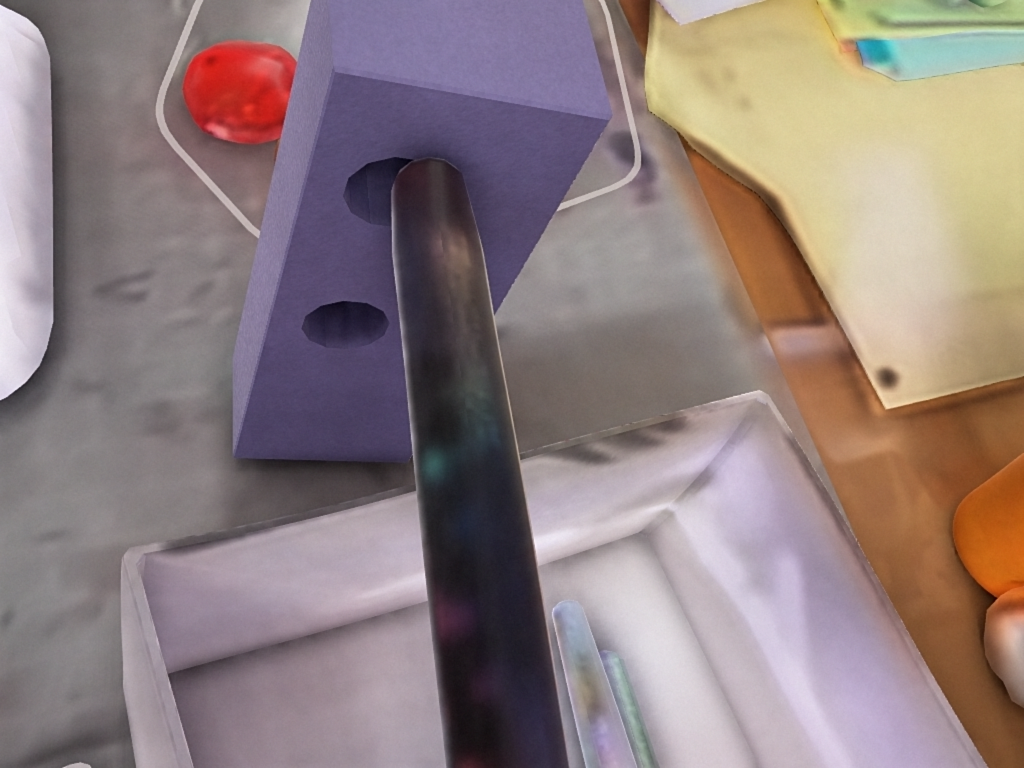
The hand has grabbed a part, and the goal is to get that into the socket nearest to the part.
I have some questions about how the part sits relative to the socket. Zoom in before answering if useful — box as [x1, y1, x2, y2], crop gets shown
[80, 0, 590, 510]
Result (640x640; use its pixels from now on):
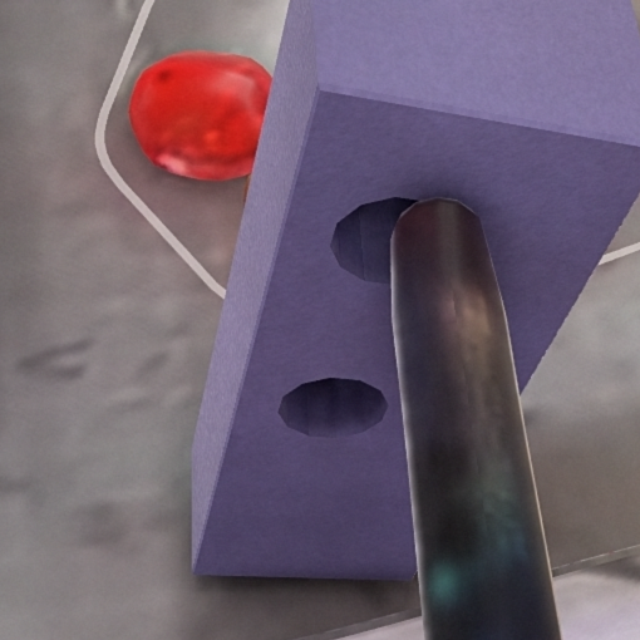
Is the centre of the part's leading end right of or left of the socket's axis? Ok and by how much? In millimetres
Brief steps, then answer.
Leading end at (435, 217), socket at (396, 243)
Gap along the axis ≈ 1.2 mm
Pushed straight in, it lands at (434, 208)
Its miss has a component of 41.9 px right
Scale that way ≈ 9.37 px/mm
Offset = 41.9 / 9.37 = 4.5 mm
Final answer: 4.5 mm right
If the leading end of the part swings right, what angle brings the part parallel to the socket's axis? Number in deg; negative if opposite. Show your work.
Leading end at (435, 217)
30 mm back along its center line: (468, 460)
If it were straight, that would be at (466, 461)
The difference has a component of 1.9 px right
At about 10.78 px/mm, that's 1.9 / 10.78 = 0.2 mm
Its back end leans asin(0.2 / 30) = 0° that way
Final answer: 0
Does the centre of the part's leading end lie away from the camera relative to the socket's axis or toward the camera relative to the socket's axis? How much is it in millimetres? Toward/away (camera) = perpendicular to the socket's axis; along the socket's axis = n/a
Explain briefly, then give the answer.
Leading end at (435, 217), socket at (396, 243)
Gap along the axis ≈ 1.2 mm
Pushed straight in, it lands at (434, 208)
Its miss has a component of 30.2 px toward the camera
Scale that way ≈ 6.36 px/mm
Offset = 30.2 / 6.36 = 4.7 mm
Final answer: 4.7 mm toward
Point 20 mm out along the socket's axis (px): (412, 395)
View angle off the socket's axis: 49°
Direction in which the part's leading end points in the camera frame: [-0.15, -0.86, 0.49]
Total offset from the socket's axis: 6.5 mm
